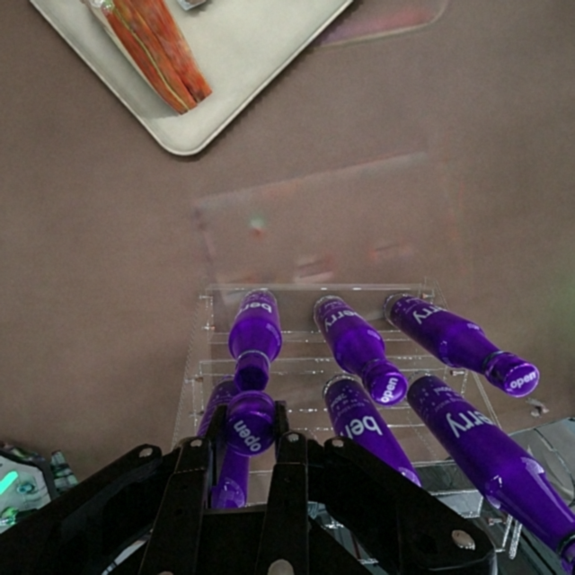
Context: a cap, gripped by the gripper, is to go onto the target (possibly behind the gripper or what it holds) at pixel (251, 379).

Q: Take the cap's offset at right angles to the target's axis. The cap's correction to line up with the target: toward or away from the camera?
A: Toward
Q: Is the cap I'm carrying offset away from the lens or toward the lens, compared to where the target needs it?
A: It's offset away from the lens.
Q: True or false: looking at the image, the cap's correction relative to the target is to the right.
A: False
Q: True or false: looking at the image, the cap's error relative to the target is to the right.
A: True
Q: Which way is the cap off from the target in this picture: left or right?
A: right
